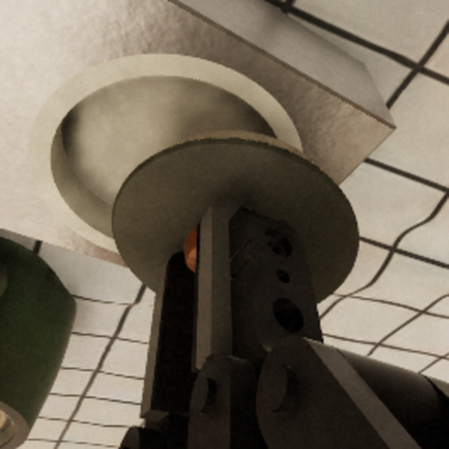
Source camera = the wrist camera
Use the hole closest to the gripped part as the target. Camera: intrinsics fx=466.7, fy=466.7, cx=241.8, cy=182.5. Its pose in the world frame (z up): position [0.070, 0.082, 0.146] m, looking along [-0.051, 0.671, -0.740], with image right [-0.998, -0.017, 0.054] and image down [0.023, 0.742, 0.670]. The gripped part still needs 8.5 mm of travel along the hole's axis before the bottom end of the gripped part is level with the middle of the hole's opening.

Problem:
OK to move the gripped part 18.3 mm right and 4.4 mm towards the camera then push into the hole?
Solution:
No. That move goes the wrong way. Tilt the gripped part's tail end 9 deg right and 4 deg away from the camera, pivoting on its leading end. Move the gripped part 18.3 mm left and 4.4 mm towards the camera. Then push it straight in.
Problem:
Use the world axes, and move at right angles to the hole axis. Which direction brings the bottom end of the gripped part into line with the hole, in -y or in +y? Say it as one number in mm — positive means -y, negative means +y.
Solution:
5.2
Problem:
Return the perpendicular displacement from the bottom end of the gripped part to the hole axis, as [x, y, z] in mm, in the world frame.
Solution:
[18.0, -5.2, 0.0]
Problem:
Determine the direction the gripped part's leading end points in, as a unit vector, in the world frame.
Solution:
[-0.15, 0.08, -0.99]
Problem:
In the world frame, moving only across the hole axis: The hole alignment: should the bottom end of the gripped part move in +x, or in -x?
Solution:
+x
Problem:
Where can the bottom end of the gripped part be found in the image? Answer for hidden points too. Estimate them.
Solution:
[238, 212]
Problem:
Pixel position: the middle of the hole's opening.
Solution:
[170, 177]
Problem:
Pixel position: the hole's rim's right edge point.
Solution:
[283, 179]
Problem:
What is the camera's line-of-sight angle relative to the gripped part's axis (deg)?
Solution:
42 deg
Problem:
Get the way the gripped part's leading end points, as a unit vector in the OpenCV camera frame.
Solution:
[0.10, -0.61, 0.79]
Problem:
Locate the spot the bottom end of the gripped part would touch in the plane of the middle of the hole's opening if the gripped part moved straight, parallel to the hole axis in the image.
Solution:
[236, 190]
